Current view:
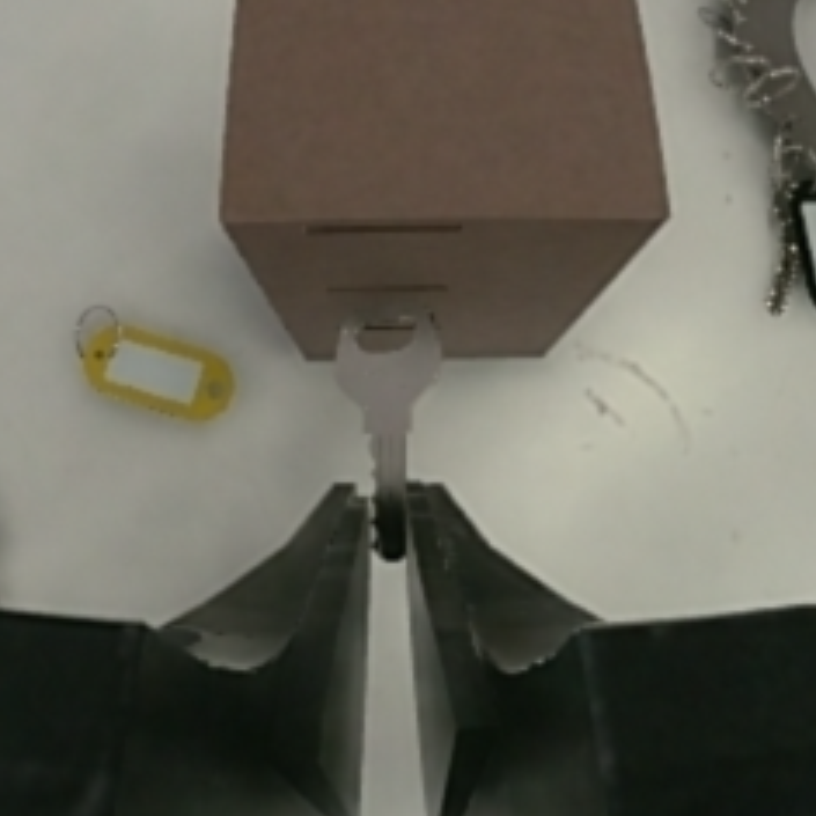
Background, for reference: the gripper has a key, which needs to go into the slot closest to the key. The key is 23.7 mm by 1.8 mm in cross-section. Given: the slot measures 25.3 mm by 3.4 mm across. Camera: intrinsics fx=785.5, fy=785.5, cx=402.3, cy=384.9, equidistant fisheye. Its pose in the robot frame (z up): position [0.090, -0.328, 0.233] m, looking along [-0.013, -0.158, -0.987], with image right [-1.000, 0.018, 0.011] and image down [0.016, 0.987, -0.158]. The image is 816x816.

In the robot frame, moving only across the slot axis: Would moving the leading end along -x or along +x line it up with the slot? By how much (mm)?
0.0 mm
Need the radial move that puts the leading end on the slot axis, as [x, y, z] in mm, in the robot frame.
[0.0, 0.0, -0.2]
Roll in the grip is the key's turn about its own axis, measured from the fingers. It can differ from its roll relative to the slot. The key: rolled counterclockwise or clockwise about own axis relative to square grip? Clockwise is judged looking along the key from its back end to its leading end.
Counterclockwise
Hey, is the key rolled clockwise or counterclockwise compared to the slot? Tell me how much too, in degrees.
27 degrees counterclockwise
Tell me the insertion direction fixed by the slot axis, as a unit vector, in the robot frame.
[0.00, -1.00, 0.00]
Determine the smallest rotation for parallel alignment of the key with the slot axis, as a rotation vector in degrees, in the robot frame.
[1, 0, 0]
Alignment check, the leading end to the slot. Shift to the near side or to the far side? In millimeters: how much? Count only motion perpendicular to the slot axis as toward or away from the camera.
Unclear from this view: probably between 3.0 mm to the near side and 8.0 mm to the far side. I'd look again from closer, or from another side.
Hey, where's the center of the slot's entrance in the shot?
(385,288)
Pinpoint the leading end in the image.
(386,307)
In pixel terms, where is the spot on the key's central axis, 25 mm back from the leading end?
(387,430)
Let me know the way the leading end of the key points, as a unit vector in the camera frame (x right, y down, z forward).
[-0.01, -0.99, 0.15]
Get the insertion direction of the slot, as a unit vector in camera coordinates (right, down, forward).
[-0.02, -0.99, 0.16]
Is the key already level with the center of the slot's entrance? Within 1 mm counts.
No
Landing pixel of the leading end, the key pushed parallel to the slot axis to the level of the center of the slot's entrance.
(386,288)
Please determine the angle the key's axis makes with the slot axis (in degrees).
1
